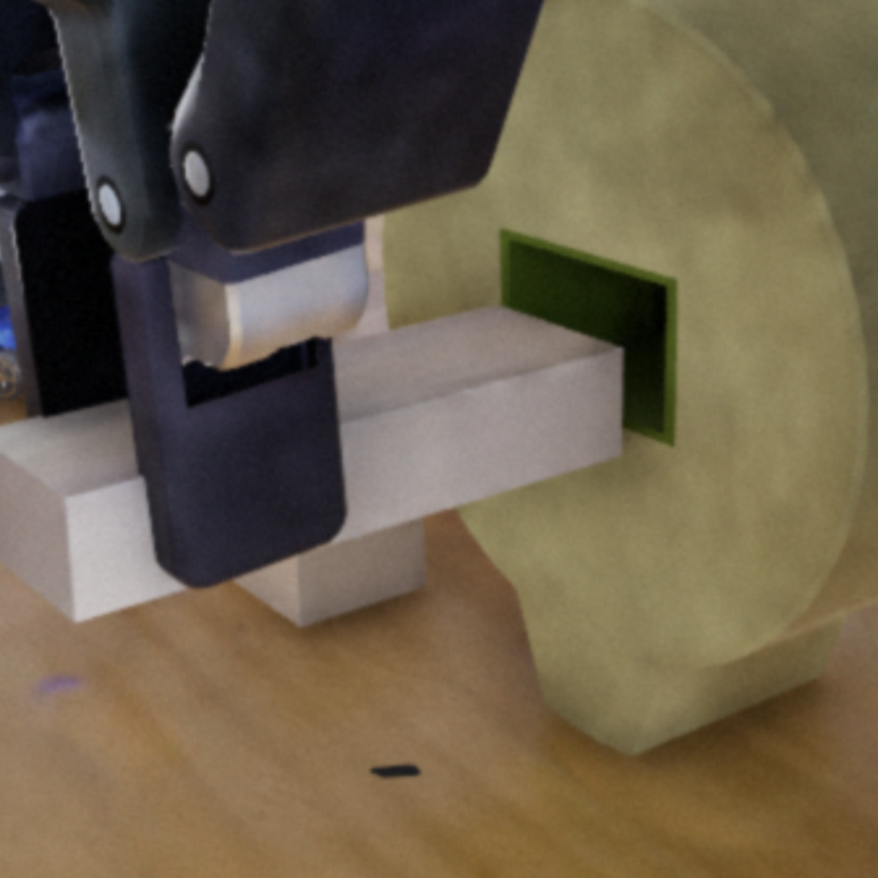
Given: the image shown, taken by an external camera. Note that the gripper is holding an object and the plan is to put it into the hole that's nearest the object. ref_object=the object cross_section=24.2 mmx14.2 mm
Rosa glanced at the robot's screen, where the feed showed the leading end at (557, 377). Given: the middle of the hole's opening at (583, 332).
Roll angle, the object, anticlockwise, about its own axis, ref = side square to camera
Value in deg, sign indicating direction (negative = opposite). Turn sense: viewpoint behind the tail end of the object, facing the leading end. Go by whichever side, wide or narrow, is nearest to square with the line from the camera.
-25
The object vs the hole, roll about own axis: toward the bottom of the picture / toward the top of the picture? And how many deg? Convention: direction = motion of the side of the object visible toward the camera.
0°
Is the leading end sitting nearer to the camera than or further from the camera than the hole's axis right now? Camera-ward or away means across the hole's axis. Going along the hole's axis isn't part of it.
further
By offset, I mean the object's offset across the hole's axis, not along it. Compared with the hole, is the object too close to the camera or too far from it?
Too far
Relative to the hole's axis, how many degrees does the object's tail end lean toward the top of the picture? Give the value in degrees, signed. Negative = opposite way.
1
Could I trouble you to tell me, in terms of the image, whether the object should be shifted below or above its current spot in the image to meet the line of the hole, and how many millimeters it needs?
Above, 4.6 mm
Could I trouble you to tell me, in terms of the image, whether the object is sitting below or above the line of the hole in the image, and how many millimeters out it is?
Below, 4.6 mm
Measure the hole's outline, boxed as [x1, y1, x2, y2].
[508, 238, 666, 434]
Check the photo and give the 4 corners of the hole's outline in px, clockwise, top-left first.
(508, 238), (666, 285), (664, 434), (510, 374)
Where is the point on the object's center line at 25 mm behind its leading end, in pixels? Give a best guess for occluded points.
(399, 420)
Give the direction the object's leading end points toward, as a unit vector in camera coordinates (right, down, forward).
[0.86, -0.20, 0.46]
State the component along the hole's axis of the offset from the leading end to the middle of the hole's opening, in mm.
3.0
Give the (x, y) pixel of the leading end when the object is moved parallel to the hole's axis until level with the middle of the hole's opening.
(575, 372)
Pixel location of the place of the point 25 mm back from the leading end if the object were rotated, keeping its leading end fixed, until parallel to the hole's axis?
(399, 423)
